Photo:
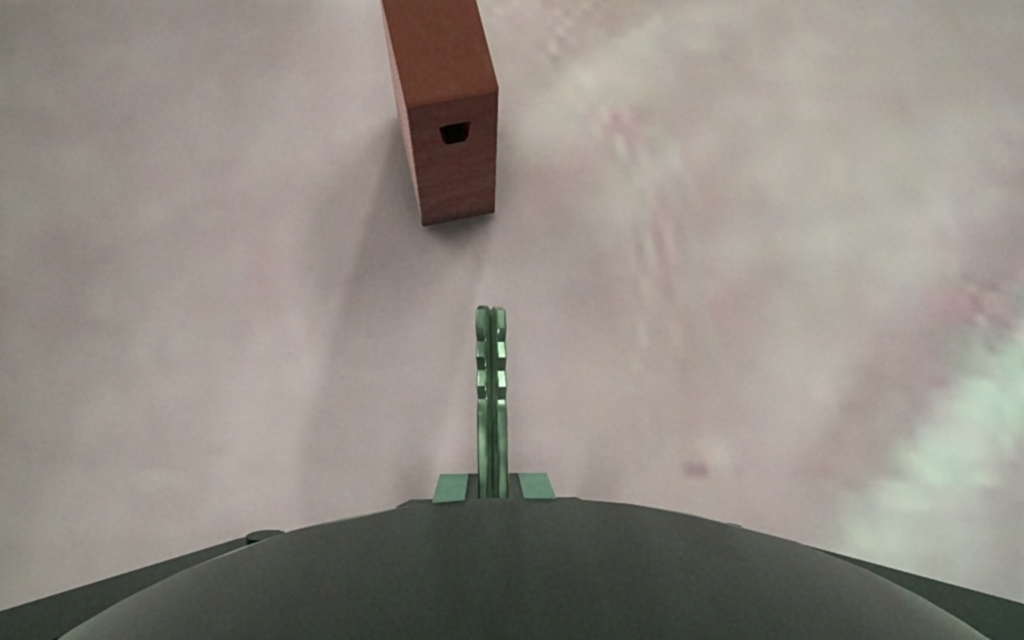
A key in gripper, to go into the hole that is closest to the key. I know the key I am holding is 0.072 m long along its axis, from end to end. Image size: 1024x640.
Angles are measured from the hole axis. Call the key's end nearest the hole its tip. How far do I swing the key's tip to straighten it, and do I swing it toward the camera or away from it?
23°, away from the camera
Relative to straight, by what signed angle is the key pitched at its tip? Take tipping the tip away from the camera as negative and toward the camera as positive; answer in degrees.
+23°
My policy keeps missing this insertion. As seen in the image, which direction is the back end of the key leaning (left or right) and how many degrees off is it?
Left, 13 degrees
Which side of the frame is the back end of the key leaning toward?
Left
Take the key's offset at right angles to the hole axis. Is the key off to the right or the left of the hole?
It's off to the left.
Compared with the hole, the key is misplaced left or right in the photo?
Left
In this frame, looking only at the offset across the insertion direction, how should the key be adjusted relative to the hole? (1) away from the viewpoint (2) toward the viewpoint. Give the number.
1
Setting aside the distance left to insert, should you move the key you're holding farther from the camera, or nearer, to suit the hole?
Farther
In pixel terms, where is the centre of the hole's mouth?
[455, 133]
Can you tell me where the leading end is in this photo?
[490, 305]
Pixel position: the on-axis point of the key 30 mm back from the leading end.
[492, 476]
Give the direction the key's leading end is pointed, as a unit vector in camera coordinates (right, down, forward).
[-0.01, -1.00, -0.08]
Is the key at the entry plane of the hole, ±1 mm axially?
no
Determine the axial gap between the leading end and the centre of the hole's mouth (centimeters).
3.49 cm
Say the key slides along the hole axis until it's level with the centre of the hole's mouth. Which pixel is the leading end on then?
[448, 129]
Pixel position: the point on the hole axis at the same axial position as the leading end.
[496, 307]
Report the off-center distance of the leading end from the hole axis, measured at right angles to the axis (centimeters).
0.23 cm
